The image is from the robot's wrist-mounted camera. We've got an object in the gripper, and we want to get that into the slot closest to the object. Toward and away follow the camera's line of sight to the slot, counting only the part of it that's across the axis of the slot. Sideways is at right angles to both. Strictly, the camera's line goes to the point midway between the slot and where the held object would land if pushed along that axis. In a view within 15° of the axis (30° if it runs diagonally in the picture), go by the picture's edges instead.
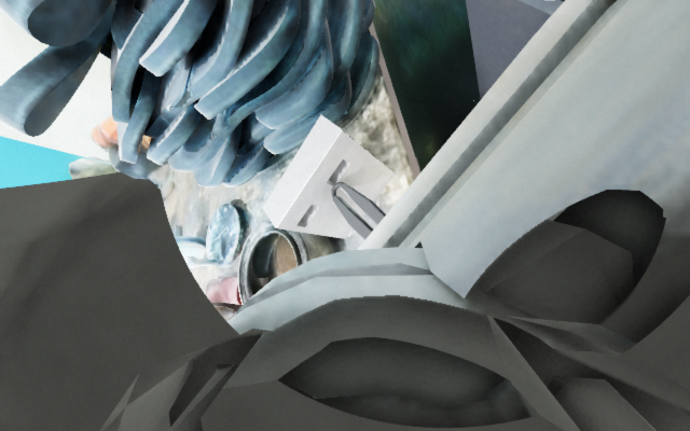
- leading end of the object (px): (333, 185)
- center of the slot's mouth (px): (338, 173)
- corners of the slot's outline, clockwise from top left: (342, 158), (350, 164), (334, 186), (326, 183)
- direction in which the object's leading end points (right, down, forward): [-0.57, -0.61, 0.56]
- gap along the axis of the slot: 1 mm
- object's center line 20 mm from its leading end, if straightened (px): (349, 201)
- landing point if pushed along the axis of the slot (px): (333, 185)
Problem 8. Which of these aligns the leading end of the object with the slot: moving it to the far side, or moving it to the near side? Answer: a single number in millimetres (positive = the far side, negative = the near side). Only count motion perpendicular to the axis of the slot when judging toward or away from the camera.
-4
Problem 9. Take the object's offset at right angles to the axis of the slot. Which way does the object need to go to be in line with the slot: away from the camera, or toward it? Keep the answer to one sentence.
It needs to go toward the camera.
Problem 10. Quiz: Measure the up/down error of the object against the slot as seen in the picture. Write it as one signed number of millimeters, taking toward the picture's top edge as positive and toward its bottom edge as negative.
-9 mm
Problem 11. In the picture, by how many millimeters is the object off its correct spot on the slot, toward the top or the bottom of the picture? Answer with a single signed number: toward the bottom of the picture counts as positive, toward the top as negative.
+9 mm
